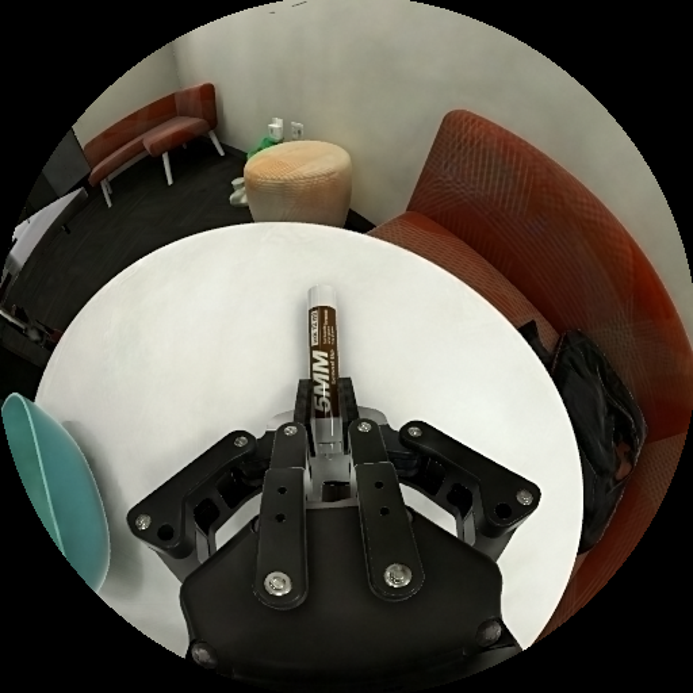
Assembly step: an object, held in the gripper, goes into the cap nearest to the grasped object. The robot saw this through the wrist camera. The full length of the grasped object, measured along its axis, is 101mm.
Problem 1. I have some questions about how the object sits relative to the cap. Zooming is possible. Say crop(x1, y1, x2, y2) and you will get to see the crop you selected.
crop(260, 360, 410, 510)
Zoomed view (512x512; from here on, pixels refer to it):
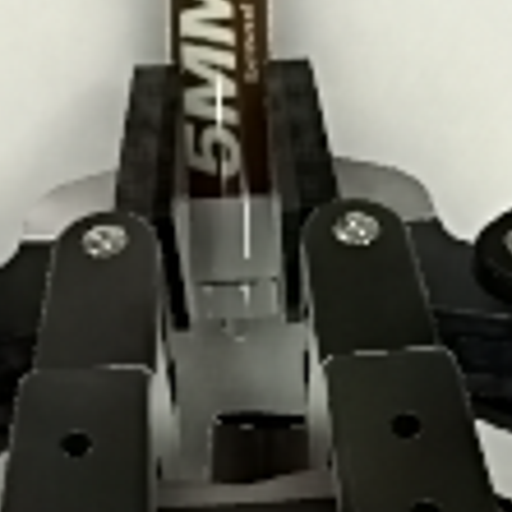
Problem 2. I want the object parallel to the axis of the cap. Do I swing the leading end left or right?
left
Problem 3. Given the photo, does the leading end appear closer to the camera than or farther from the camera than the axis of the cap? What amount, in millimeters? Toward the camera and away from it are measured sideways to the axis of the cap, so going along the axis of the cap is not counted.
Hard to tell from this view: somewhere between 0.0 mm and 19.0 mm farther. A closer look or another angle would help.
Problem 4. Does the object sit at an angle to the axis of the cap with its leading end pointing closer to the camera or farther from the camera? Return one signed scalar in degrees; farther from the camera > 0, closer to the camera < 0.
3
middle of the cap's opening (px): (262, 419)
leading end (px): (237, 338)
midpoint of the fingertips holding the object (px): (223, 116)
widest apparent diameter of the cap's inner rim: 94 px
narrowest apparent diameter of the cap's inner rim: 15 px
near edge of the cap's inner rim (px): (263, 427)
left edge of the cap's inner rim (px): (215, 417)
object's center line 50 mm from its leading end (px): (219, 34)
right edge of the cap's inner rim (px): (310, 420)
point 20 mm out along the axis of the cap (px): (266, 295)
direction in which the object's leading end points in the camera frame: [0.07, 0.94, -0.33]
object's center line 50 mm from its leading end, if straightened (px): (250, 38)
